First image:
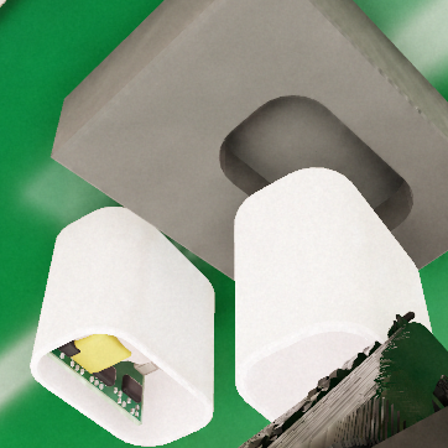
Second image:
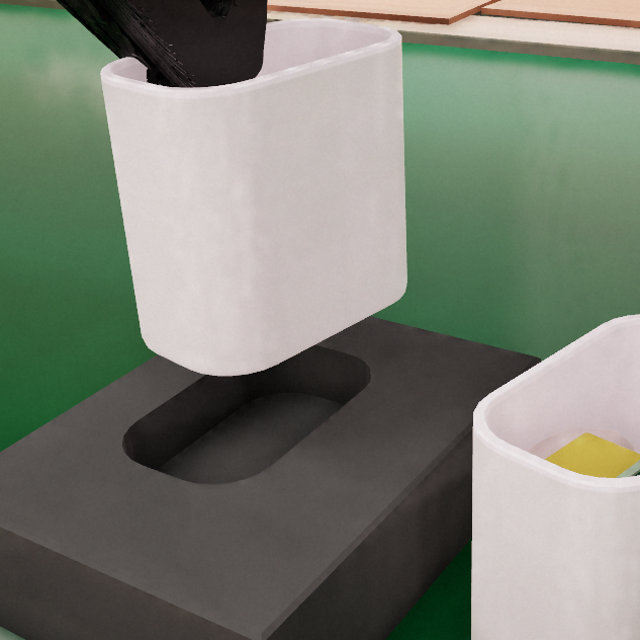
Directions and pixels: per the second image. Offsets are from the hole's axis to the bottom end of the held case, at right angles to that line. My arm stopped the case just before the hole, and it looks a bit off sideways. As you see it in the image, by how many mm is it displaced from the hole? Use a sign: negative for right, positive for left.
-5.9 mm
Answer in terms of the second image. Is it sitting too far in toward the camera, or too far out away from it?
Too far out away from it
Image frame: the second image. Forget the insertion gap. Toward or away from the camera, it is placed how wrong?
Too far away from the camera
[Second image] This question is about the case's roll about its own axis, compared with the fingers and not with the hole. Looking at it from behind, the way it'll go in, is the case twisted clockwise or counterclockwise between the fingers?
clockwise
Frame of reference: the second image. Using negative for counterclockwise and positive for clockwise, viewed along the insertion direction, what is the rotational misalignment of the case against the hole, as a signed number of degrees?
+10.1°
